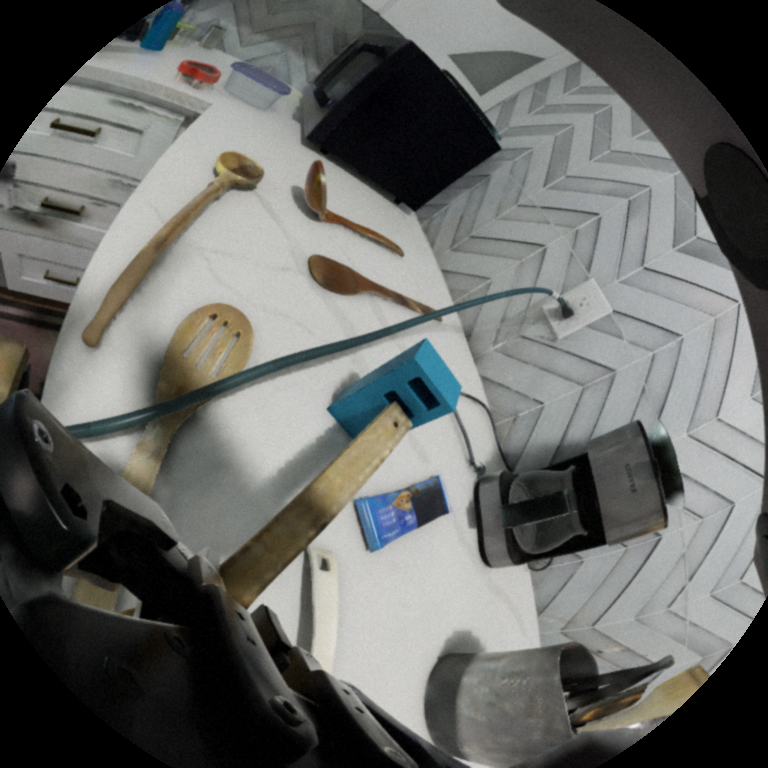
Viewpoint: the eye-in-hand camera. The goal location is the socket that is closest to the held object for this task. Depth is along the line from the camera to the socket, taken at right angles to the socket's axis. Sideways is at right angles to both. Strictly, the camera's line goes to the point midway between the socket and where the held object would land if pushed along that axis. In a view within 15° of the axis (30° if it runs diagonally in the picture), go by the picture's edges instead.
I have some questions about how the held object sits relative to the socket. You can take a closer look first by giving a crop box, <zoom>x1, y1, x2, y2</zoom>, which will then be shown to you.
<zoom>310, 340, 480, 510</zoom>
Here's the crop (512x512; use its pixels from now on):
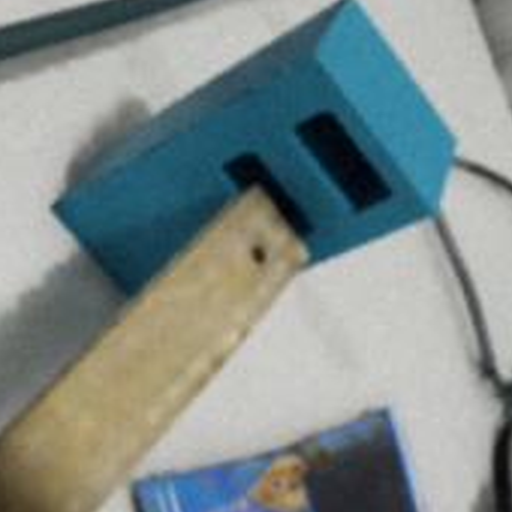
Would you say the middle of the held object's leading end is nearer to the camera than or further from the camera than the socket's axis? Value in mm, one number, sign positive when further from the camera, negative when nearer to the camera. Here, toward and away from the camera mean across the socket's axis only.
0.6
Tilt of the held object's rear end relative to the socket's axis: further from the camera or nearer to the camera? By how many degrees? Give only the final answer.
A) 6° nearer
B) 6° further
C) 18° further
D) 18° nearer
A
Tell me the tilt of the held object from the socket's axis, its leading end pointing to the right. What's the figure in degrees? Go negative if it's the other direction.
9
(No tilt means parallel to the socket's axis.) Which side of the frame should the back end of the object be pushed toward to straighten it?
Right
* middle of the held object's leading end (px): (273, 225)
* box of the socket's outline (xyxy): [211, 149, 317, 248]
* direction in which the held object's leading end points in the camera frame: [0.46, -0.36, 0.81]
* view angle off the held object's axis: 37°
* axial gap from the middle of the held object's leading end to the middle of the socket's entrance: 6.3 mm
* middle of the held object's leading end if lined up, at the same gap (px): (256, 214)
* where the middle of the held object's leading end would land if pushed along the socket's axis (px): (281, 211)
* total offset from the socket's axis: 5.3 mm
